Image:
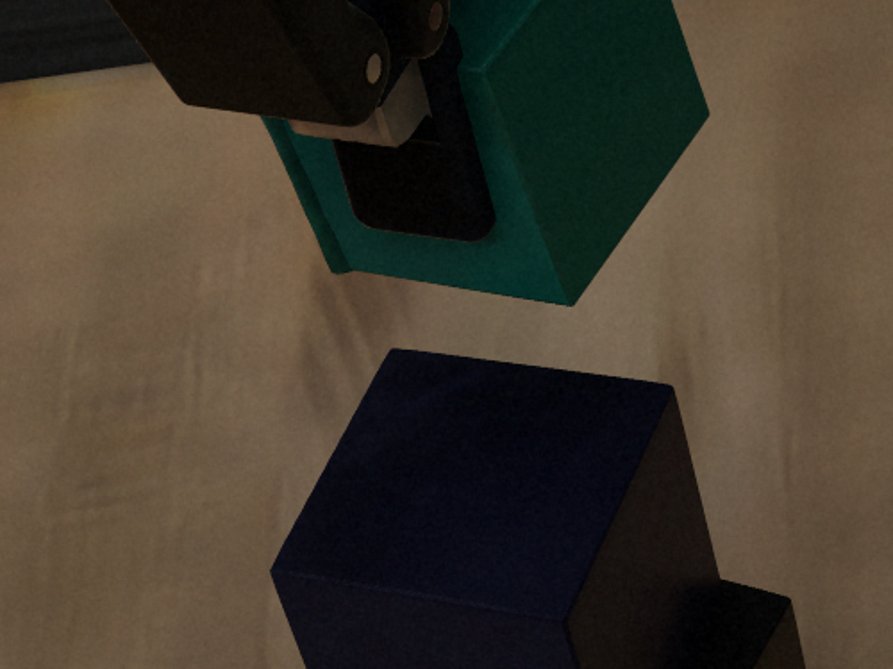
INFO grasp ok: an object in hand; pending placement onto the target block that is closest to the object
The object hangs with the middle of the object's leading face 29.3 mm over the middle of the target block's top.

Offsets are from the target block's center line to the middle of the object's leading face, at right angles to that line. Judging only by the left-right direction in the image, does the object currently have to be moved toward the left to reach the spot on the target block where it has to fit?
Yes

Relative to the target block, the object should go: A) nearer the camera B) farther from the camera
A

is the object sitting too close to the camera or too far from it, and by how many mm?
too far from the camera, 26.8 mm

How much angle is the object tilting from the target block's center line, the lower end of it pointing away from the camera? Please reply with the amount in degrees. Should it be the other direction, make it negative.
-4.1

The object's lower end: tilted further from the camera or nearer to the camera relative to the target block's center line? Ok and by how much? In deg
4.1 degrees nearer

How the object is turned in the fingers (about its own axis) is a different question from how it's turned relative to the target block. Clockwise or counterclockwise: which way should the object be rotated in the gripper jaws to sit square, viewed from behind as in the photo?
Counterclockwise

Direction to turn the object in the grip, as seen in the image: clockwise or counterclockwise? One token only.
counterclockwise

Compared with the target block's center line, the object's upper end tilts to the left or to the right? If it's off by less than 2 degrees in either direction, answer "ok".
Left

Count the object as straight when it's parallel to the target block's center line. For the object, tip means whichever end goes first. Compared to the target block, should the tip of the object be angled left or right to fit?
Left.

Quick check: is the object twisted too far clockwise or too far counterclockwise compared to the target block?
clockwise
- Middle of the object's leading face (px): [518, 194]
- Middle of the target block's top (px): [472, 475]
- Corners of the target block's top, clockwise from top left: [388, 343], [676, 381], [565, 622], [264, 571]
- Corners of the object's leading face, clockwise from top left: [471, 87], [713, 114], [571, 312], [326, 273]
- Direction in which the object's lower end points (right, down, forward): [0.32, 0.72, 0.62]
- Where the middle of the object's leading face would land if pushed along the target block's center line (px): [555, 329]
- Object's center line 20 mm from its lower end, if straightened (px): [492, 95]
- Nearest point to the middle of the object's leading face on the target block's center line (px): [431, 341]
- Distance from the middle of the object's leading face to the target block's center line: 32.7 mm
